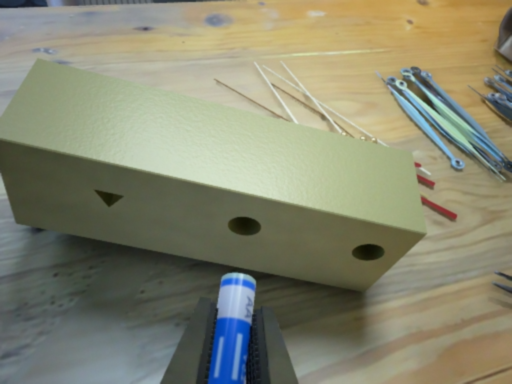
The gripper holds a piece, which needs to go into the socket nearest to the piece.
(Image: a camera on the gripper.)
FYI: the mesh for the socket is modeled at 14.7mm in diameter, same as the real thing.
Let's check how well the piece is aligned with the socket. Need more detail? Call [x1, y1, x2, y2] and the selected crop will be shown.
[90, 94, 380, 384]
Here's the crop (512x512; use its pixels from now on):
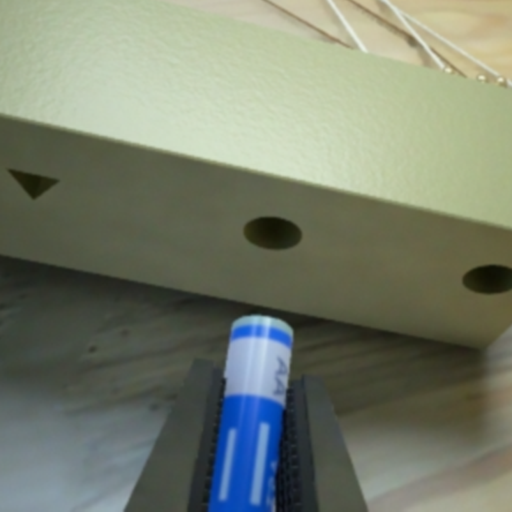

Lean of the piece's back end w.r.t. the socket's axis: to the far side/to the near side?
Far side

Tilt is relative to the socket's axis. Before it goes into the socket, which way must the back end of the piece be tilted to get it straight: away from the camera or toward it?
The back end must be tilted 4.2° toward the camera.

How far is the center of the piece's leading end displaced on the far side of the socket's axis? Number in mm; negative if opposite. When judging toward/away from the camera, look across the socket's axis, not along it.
-0.4

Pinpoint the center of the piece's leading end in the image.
(263, 327)

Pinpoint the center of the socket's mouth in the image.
(272, 233)

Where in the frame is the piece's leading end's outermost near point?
(264, 314)

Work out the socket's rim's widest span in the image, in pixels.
60 px

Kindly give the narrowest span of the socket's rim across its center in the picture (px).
33 px

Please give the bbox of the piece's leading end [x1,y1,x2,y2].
[232, 314, 293, 339]

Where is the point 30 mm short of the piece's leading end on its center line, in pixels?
(244, 461)

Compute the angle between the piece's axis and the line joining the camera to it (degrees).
67.3 degrees

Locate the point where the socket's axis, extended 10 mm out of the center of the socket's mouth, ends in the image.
(268, 268)

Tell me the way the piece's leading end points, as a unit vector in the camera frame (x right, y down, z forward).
[0.11, -0.82, 0.56]

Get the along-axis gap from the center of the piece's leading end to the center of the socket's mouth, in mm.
26.0 mm

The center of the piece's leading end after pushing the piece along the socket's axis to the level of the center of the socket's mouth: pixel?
(273, 232)
